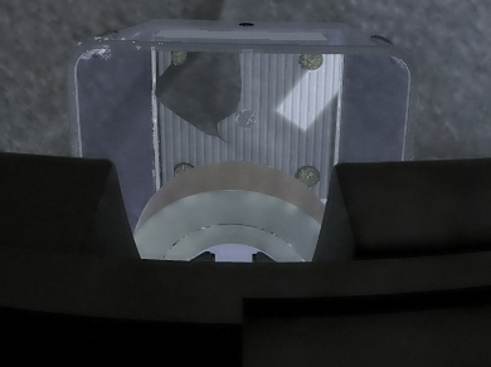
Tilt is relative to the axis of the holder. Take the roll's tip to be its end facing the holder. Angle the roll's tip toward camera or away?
toward
